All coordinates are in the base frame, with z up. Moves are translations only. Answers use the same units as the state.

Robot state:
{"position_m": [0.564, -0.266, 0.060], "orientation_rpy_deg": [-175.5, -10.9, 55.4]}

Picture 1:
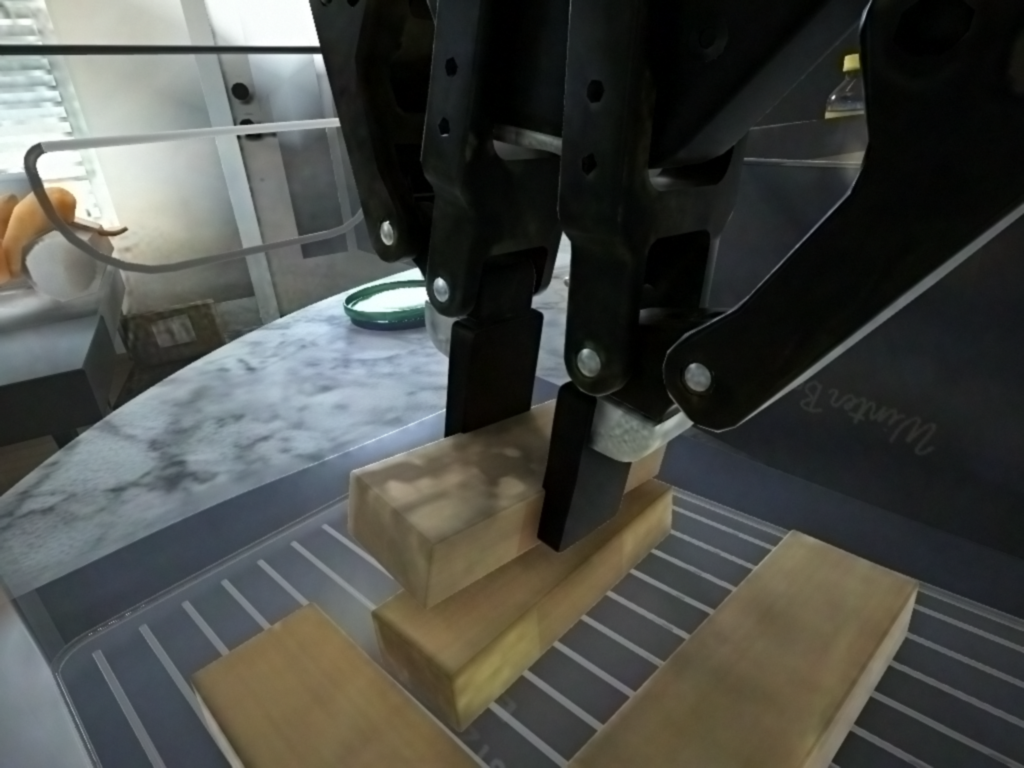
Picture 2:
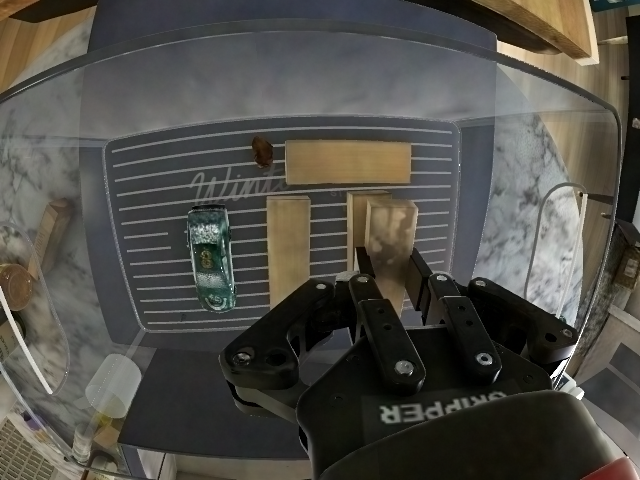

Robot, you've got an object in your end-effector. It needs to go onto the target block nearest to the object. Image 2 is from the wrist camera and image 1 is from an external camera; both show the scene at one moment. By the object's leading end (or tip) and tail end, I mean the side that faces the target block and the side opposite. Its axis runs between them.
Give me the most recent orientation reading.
[-175.5, -10.9, 55.4]
